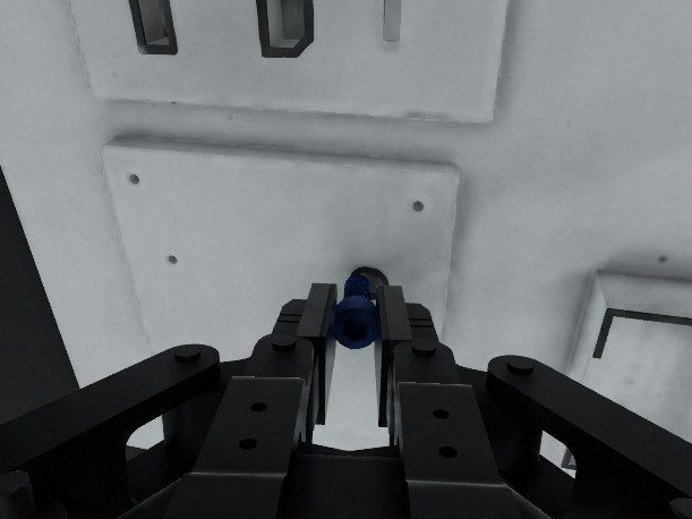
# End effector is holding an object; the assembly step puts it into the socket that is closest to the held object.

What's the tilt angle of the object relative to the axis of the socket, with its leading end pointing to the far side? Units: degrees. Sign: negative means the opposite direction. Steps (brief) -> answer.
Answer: Leading end at [357, 285]
20 mm back along its center line: [356, 314]
If it were straight, that would be at [342, 324]
The difference has a component of 11.9 px to the near side
At about 2.69 px/mm, that's 11.9 / 2.69 = 4.4 mm
Its tail end leans asin(4.4 / 20) = 13° that way, so its leading end points to the far side
So: 13
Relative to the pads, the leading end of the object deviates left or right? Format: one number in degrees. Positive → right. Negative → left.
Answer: 0
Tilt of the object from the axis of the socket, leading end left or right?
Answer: Left
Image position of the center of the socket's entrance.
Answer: [369, 283]
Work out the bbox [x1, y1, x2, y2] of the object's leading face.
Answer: [344, 273, 370, 297]
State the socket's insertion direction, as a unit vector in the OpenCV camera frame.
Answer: [0.22, -0.52, 0.83]
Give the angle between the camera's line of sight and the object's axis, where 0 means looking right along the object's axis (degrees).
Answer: 25
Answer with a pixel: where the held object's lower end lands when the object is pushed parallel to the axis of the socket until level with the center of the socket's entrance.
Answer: [358, 282]
